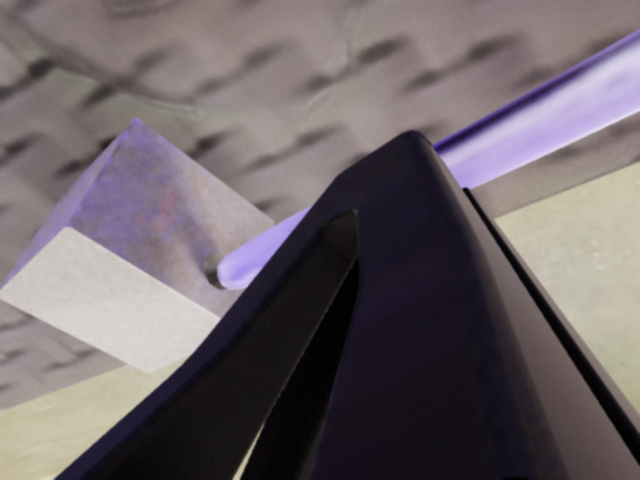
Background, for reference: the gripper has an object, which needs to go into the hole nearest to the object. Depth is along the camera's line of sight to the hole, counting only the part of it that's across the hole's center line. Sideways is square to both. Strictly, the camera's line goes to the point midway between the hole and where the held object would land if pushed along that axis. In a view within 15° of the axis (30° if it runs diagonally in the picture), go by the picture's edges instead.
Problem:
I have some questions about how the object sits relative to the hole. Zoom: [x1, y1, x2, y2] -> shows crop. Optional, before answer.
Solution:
[190, 220, 320, 350]
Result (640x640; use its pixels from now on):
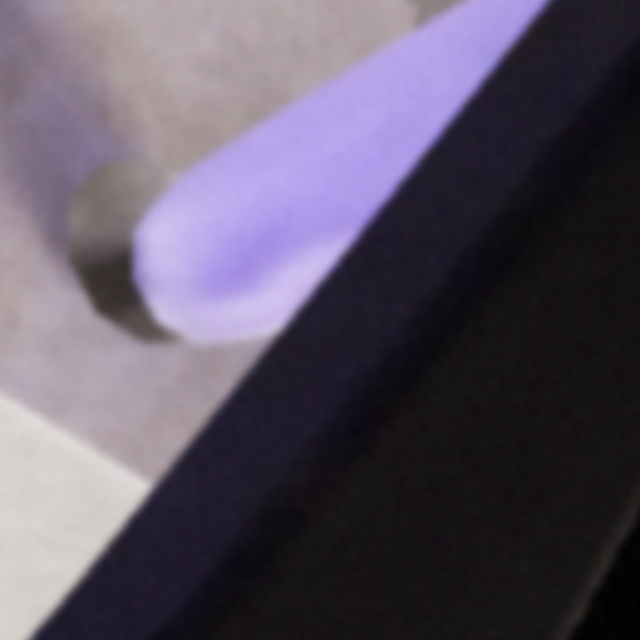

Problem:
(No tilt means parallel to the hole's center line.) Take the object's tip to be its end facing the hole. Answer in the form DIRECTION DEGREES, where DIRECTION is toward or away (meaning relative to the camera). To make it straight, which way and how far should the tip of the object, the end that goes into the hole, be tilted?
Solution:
toward 4

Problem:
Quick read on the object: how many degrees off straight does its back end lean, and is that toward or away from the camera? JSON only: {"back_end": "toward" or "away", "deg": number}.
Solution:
{"back_end": "toward", "deg": 4}

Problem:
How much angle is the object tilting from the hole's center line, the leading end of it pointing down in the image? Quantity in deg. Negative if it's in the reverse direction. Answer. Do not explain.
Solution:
-2

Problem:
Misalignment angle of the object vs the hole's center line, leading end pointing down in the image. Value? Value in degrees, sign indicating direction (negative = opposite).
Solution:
-2

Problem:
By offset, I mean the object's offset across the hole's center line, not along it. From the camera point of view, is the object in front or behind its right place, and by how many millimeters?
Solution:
In front, 2 mm

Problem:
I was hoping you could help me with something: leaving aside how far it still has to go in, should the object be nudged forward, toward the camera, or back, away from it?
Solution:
back
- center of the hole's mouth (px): x=154, y=253
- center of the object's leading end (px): x=188, y=274
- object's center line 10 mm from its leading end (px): x=344, y=195
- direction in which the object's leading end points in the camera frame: [-0.67, 0.32, 0.67]
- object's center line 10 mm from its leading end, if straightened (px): x=353, y=181
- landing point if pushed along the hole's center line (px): x=136, y=303
